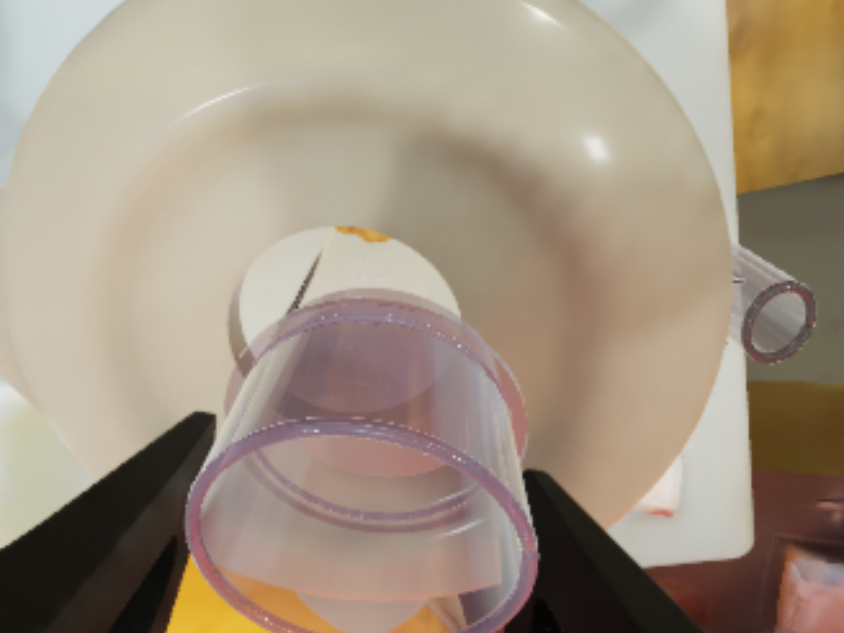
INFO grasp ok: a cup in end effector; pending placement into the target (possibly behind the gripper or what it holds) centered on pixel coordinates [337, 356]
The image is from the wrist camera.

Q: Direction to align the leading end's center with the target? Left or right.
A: left
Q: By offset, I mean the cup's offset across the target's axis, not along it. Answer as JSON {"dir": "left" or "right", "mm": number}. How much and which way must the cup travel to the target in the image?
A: {"dir": "left", "mm": 7.8}
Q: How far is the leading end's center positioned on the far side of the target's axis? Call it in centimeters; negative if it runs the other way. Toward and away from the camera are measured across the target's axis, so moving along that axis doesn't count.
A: 0.05
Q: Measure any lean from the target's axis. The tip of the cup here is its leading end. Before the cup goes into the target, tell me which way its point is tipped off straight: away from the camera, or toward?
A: Toward
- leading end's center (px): (377, 390)
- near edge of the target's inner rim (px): (381, 98)
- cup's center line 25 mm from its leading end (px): (359, 526)
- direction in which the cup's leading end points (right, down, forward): [0.11, -0.44, 0.89]
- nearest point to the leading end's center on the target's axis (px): (331, 379)
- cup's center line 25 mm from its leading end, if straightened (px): (363, 510)
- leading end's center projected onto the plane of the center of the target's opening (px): (380, 366)
